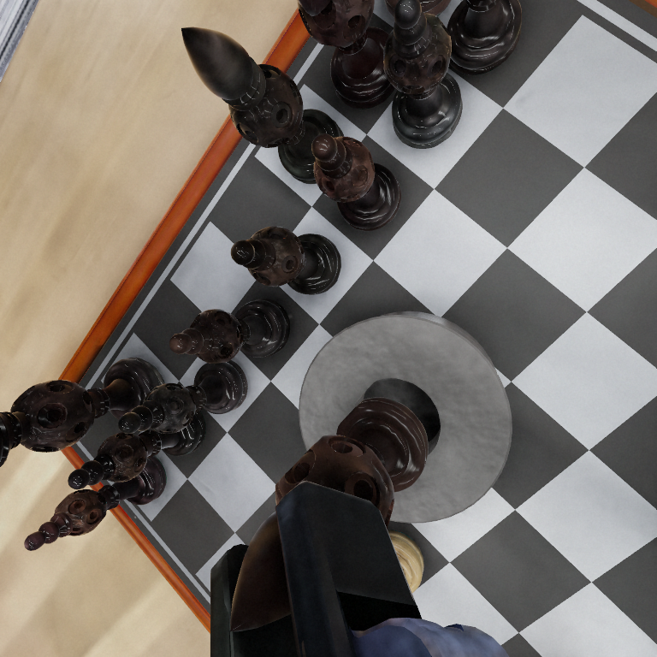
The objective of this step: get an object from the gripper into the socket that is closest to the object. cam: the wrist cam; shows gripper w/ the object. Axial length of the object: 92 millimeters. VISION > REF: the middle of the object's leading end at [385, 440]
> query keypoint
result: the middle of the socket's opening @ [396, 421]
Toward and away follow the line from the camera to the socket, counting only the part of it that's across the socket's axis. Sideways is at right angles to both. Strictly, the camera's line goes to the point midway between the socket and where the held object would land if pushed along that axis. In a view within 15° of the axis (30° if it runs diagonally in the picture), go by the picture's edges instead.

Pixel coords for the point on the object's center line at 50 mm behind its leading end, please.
[335, 502]
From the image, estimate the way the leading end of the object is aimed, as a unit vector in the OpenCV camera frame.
[0.37, -0.04, 0.93]
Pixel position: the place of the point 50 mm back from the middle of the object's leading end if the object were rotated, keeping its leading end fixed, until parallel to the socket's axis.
[347, 513]
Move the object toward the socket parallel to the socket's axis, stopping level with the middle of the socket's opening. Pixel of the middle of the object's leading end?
[389, 431]
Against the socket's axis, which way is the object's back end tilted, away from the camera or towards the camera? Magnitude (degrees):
towards, 1 degree
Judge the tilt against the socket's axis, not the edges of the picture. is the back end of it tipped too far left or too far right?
left
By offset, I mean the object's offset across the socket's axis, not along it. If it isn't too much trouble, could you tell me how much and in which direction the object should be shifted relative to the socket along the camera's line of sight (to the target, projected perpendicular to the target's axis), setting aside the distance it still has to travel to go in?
5.0 mm toward the camera
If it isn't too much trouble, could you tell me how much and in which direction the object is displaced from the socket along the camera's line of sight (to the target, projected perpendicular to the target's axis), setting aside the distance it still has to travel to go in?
5.0 mm away from the camera
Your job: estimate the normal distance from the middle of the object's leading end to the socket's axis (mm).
5.1 mm
